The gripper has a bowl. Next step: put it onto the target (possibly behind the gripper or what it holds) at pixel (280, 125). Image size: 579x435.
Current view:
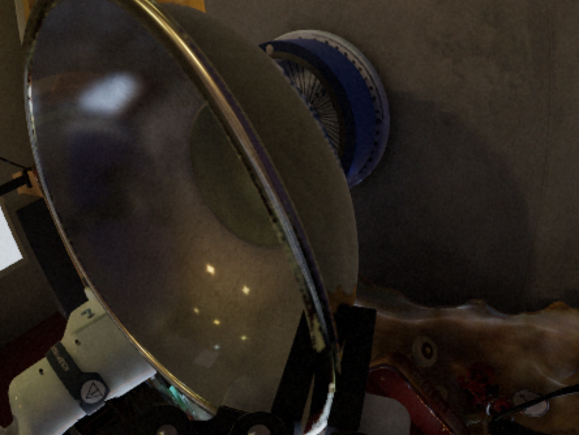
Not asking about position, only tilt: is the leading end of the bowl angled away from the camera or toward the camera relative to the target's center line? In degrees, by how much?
0 degrees

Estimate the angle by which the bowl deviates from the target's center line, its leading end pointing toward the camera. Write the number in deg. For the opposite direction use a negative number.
0

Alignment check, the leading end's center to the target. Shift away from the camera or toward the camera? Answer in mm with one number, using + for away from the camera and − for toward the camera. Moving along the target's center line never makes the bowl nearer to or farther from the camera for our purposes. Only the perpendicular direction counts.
-5.7
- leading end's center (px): (242, 176)
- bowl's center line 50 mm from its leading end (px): (162, 221)
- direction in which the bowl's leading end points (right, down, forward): [0.60, -0.43, 0.68]
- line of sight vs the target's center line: 42 degrees
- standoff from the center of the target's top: 35.4 mm
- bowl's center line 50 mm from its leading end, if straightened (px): (161, 219)
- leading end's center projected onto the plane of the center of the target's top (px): (285, 154)
